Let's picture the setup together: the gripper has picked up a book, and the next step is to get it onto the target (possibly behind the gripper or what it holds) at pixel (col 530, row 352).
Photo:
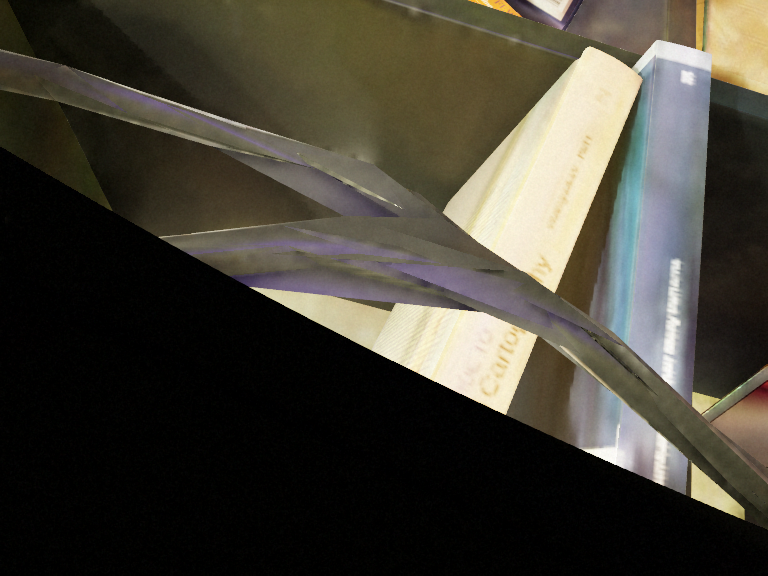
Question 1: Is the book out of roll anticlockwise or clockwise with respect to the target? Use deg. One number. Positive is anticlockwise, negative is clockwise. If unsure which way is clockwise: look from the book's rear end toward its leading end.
+1
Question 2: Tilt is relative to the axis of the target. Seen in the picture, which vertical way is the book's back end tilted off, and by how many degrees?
Up, 15°
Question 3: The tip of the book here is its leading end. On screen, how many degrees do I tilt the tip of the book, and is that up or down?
15°, up
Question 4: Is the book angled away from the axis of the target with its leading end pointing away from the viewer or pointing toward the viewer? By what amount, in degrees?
away, 1°
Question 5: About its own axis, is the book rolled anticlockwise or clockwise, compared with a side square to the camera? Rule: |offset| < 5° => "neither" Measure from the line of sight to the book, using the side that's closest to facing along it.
anticlockwise
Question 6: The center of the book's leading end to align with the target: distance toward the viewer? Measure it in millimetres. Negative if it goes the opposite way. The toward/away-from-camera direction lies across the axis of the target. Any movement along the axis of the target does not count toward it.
-7
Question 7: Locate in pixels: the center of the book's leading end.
[455, 365]
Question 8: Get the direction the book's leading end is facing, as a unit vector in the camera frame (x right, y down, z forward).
[0.86, 0.50, 0.09]
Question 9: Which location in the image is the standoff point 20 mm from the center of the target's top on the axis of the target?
[491, 342]
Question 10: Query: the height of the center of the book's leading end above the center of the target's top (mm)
36 mm
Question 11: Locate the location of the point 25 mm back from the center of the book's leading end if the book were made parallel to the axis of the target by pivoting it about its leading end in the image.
[404, 352]
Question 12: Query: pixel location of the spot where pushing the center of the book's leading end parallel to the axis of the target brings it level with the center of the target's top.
[528, 384]
